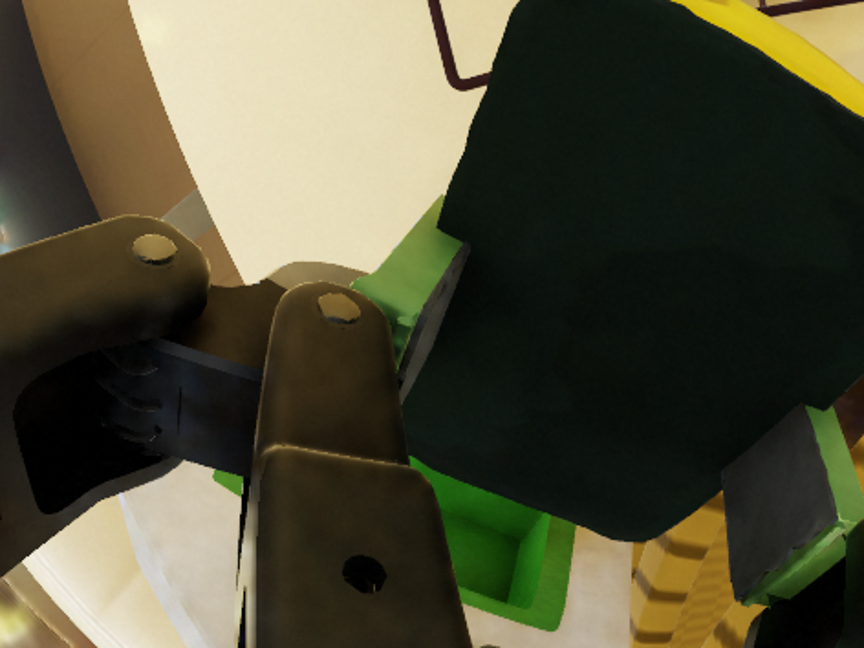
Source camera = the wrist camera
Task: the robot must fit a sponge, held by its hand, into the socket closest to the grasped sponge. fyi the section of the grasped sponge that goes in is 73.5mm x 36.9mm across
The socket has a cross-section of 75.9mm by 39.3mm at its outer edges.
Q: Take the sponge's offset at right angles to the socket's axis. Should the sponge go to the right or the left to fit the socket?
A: It should go to the left.
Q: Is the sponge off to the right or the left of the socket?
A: It's off to the right.
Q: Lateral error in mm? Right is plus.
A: 18 mm
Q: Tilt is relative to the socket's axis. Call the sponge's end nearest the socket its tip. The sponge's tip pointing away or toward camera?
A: away
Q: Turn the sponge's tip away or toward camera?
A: toward
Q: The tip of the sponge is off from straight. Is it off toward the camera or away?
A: away
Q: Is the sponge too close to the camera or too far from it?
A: Too far
